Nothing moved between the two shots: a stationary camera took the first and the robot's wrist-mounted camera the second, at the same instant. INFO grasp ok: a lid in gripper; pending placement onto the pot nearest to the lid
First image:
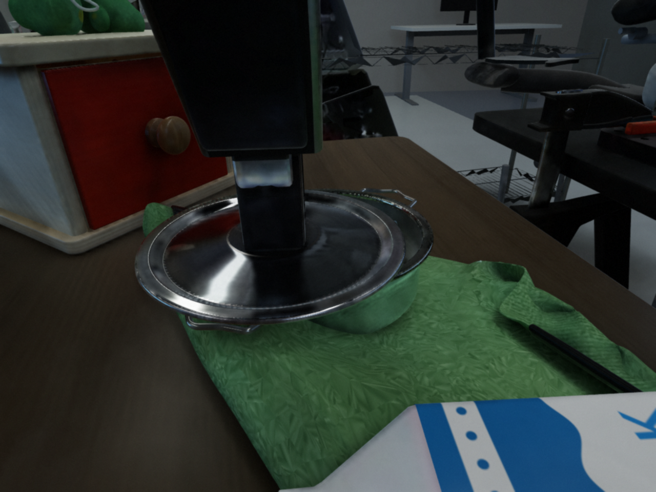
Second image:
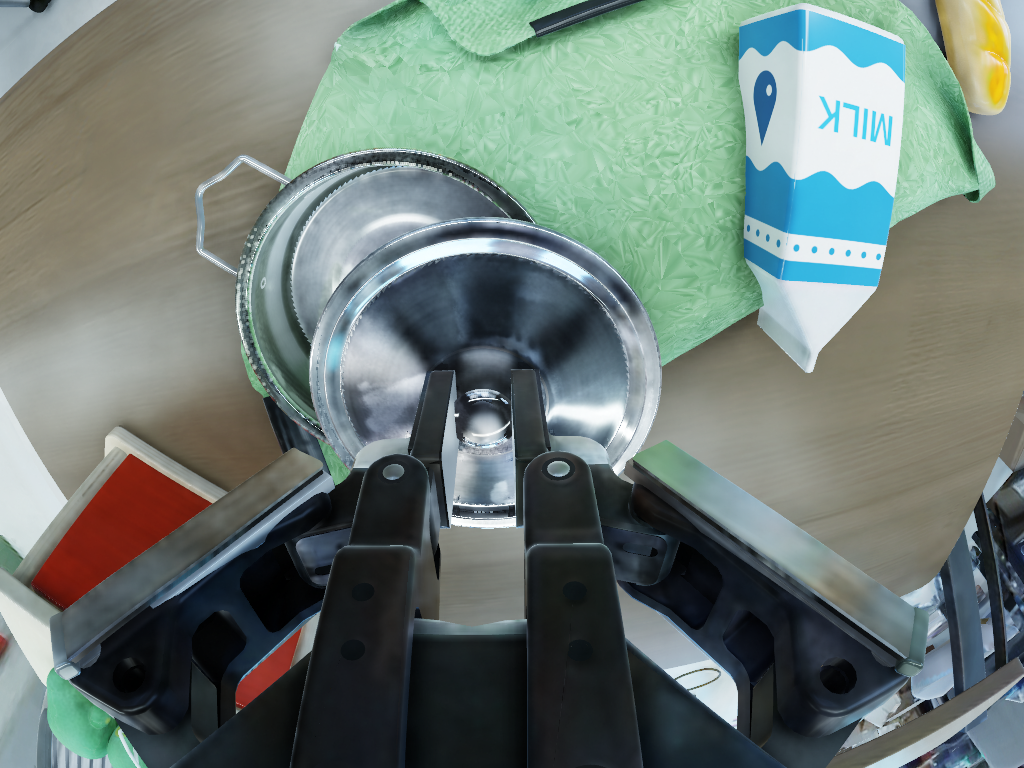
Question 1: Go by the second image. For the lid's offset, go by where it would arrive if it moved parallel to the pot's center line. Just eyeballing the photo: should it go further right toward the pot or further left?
It should go further left.
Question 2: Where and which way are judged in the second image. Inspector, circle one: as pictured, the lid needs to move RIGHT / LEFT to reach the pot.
Left
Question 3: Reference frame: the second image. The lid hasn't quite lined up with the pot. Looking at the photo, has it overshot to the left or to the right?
It has overshot to the right.
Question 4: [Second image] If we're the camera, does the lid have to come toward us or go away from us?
toward us
